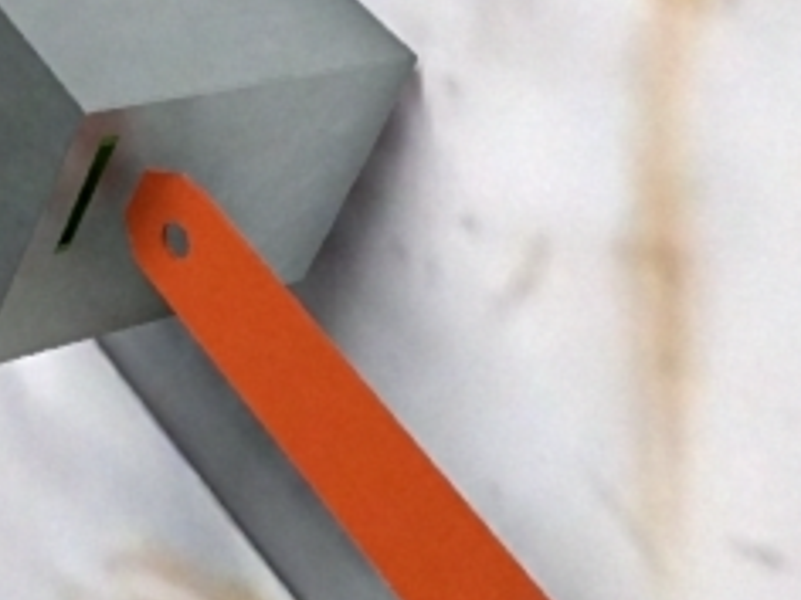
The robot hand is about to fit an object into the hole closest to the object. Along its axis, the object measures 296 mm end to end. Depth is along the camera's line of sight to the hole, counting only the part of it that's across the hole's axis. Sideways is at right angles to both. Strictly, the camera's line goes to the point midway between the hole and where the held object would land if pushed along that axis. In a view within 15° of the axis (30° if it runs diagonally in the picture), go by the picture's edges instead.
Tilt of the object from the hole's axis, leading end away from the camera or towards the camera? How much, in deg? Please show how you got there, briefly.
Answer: If it were straight, the object would be seen about 60° from end-on
It's seen about 65° from end-on
Its back end leans 65 - 60 = 5° away from the camera, so its leading end points towards the camera
Answer: Towards, 5°
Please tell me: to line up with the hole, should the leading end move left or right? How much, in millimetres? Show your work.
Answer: Leading end at (137, 190), hole at (85, 195)
Gap along the axis ≈ 1.6 mm
Pushed straight in, it lands at (128, 179)
Its miss has a component of 43.7 px right
Scale that way ≈ 9.75 px/mm
Offset = 43.7 / 9.75 = 4.5 mm
Answer: Left, 4.5 mm
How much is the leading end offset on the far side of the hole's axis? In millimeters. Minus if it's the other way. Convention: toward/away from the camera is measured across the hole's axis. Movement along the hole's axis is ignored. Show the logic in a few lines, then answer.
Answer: Leading end at (137, 190), hole at (85, 195)
Gap along the axis ≈ 1.6 mm
Pushed straight in, it lands at (128, 179)
Its miss has a component of 16.0 px away from the camera
Scale that way ≈ 5.01 px/mm
Offset = 16.0 / 5.01 = 3.2 mm
Answer: 3.2
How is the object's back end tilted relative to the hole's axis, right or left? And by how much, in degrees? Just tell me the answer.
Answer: 0°
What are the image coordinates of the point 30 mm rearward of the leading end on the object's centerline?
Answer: (328, 425)
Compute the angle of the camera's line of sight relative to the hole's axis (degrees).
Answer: 59°
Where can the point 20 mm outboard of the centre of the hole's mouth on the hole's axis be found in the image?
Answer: (199, 343)
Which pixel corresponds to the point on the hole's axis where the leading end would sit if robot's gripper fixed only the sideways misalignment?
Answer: (94, 206)
